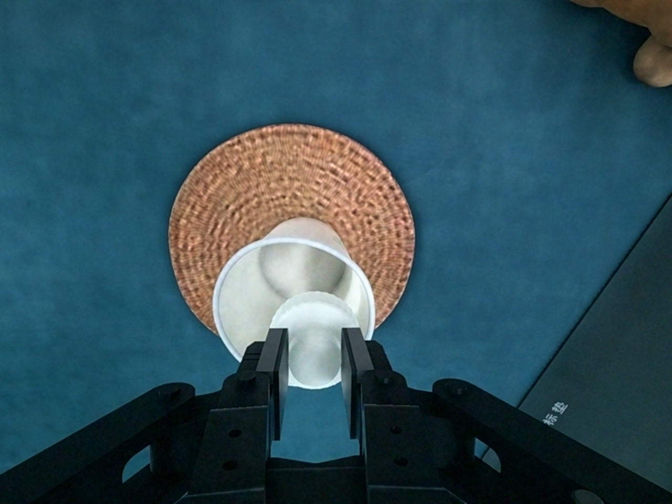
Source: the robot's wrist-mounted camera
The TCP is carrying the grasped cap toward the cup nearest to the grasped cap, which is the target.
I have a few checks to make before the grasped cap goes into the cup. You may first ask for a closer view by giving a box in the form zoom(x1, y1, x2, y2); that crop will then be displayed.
zoom(160, 134, 530, 504)
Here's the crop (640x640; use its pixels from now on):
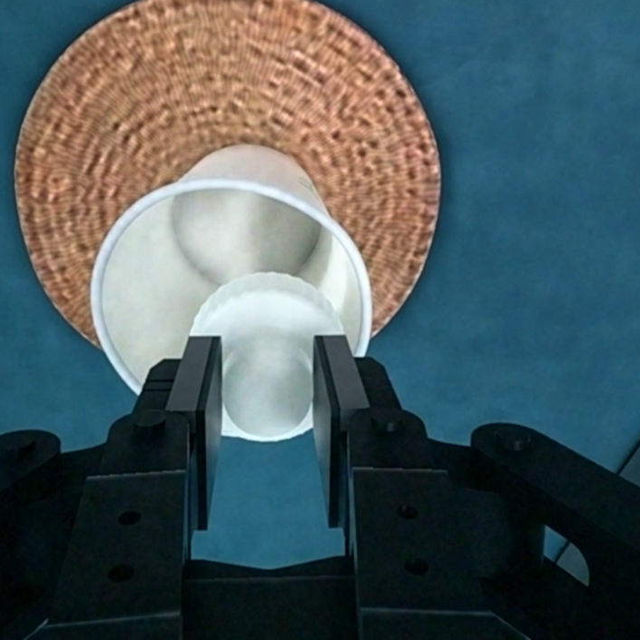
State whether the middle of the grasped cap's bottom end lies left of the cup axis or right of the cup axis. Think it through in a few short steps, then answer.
Leading end at (267, 346), cup at (230, 315)
Gap along the axis ≈ 8.5 mm
Pushed straight in, it lands at (267, 330)
Its miss has a component of 38.1 px right
Scale that way ≈ 3.87 px/mm
Offset = 38.1 / 3.87 = 9.8 mm
So: right
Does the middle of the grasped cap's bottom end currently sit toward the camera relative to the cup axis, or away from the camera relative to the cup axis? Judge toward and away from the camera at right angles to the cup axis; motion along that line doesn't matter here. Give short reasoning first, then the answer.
Leading end at (267, 346), cup at (230, 315)
Gap along the axis ≈ 8.5 mm
Pushed straight in, it lands at (267, 330)
Its miss has a component of 12.9 px away from the camera
Scale that way ≈ 3.51 px/mm
Offset = 12.9 / 3.51 = 3.7 mm
So: away
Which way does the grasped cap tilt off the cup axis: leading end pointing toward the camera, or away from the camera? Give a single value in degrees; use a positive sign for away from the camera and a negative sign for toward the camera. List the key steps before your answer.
If it were straight, the grasped cap would be seen about 28° from end-on
It's seen about 22° from end-on
Its rear end leans 28 - 22 = 6° toward the camera, so its leading end points away from the camera
So: 6
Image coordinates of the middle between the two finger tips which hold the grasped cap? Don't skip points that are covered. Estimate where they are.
(267, 391)
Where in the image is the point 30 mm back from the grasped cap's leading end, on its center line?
(267, 400)
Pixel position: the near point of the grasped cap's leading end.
(273, 271)
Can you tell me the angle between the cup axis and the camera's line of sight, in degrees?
26 degrees
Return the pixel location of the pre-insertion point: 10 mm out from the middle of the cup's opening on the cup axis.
(228, 333)
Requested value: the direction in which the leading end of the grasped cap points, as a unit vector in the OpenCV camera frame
[-0.05, -0.18, 0.98]
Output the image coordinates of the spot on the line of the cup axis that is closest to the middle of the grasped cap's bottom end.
(228, 330)
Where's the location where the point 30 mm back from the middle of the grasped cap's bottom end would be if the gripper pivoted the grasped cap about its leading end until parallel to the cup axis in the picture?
(265, 415)
